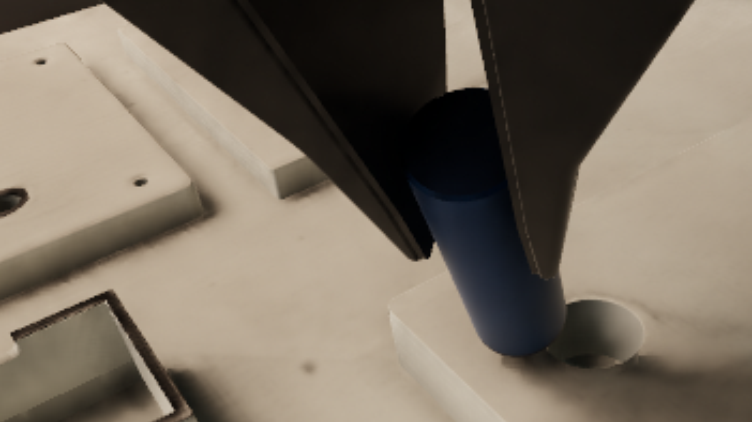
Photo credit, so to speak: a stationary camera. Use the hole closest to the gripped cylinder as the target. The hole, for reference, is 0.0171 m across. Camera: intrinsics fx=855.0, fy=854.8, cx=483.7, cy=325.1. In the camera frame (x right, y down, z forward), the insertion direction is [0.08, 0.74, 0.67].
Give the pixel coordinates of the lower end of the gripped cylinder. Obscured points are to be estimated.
[519, 314]
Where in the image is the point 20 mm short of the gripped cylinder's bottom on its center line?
[502, 258]
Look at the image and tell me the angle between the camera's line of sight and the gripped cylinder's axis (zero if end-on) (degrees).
25
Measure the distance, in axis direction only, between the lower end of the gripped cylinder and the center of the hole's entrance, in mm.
6.3
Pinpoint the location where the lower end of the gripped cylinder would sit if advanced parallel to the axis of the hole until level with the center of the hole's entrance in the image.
[521, 341]
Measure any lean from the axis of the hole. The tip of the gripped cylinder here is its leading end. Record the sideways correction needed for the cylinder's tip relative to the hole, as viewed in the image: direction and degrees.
Left, 4°
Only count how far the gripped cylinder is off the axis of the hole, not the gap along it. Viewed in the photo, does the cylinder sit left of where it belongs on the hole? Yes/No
Yes
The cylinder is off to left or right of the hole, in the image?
Left
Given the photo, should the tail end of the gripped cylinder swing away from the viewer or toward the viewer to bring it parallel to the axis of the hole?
Away
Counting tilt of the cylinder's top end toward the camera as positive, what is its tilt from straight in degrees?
24°
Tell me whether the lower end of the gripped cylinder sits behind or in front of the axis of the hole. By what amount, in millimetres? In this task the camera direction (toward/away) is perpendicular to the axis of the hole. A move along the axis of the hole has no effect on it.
2.0 mm in front
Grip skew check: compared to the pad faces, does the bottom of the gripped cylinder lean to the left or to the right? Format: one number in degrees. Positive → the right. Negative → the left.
-1
